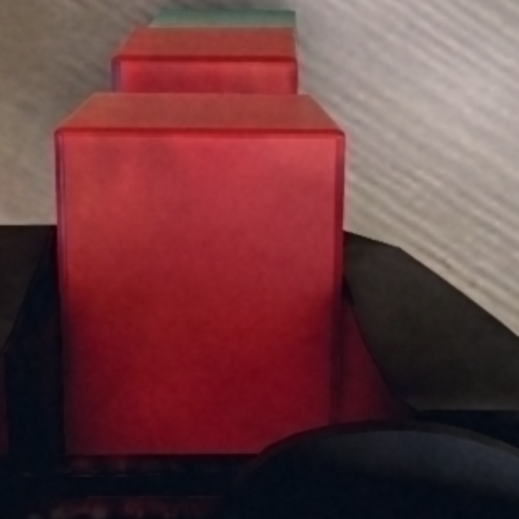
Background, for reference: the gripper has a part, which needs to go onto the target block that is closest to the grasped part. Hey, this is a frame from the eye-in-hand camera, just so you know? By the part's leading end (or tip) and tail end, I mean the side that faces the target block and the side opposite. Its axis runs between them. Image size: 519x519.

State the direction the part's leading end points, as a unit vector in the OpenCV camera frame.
[-0.01, -0.18, 0.98]
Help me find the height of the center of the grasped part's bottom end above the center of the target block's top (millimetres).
28 mm
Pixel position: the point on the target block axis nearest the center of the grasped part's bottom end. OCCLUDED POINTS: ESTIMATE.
(190, 303)
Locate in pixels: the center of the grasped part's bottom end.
(203, 304)
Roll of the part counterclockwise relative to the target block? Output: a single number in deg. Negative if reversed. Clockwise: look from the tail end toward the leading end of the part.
-0.4
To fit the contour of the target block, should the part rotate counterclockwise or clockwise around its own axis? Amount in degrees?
counterclockwise, 0.4°
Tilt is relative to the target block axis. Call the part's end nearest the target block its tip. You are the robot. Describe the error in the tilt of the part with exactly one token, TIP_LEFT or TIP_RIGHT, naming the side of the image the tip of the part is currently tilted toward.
TIP_LEFT
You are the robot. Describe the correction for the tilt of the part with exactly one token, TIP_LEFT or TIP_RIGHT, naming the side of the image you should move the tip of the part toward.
TIP_RIGHT
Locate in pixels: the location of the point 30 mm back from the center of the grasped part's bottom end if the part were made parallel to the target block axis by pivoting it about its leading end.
(181, 431)
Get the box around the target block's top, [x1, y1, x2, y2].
[108, 58, 298, 386]
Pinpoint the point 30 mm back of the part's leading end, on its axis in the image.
(200, 406)
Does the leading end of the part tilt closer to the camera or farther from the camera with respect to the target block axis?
farther
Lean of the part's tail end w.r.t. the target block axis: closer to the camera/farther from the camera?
closer
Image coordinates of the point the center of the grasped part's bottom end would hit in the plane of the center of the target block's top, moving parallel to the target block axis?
(215, 231)
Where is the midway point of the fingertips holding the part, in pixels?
(201, 319)
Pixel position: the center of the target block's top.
(205, 230)
